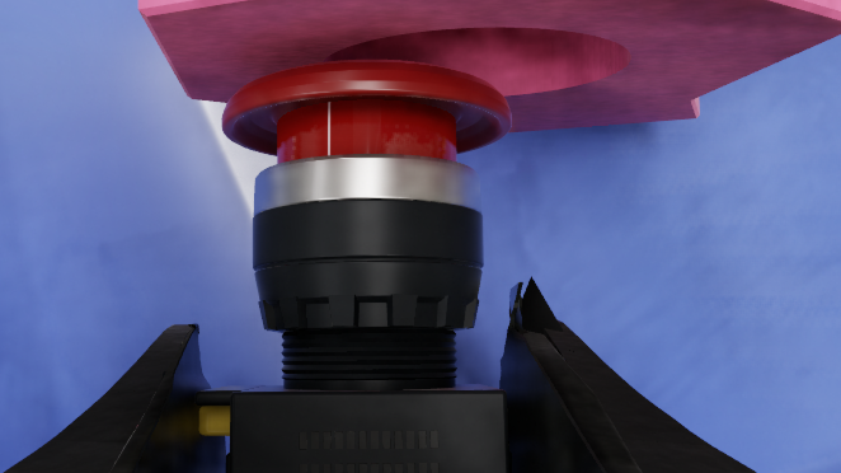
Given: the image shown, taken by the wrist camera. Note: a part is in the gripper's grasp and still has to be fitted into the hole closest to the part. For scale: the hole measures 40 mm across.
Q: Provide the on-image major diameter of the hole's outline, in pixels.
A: 312
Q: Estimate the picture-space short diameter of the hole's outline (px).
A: 70
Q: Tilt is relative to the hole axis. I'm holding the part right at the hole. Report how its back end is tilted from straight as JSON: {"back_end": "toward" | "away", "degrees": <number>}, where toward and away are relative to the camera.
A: {"back_end": "toward", "degrees": 5}
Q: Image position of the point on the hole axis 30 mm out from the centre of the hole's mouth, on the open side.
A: [476, 298]
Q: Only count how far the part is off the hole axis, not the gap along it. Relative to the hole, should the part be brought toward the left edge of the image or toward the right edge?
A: It should be brought toward the right edge.
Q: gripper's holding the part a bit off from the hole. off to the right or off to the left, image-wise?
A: to the left
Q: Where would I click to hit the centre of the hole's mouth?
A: [472, 68]
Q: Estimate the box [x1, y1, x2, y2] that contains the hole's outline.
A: [319, 27, 631, 98]
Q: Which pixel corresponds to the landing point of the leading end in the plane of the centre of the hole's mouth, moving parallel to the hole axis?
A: [365, 69]
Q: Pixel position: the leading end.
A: [366, 86]
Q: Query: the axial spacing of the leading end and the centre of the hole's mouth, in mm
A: 2.3
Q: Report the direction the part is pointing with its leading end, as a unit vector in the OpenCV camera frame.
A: [-0.01, -0.98, 0.17]
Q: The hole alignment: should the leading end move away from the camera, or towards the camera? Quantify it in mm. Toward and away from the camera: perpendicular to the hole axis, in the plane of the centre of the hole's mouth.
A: 1.0 mm away
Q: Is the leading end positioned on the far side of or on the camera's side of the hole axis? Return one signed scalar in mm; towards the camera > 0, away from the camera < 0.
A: 1.0
